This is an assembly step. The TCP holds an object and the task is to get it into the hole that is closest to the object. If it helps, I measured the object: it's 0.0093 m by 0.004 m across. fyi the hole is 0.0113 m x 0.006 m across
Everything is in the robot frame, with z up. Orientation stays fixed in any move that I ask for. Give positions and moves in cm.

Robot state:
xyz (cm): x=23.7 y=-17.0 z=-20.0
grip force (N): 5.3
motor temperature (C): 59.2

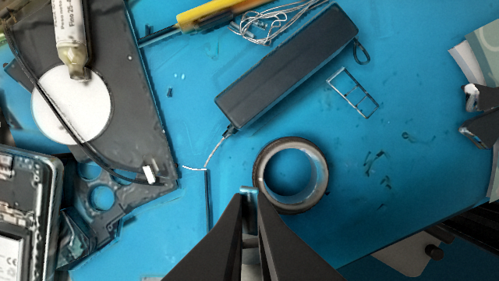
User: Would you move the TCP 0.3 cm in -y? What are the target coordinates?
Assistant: x=23.7 y=-17.3 z=-20.0
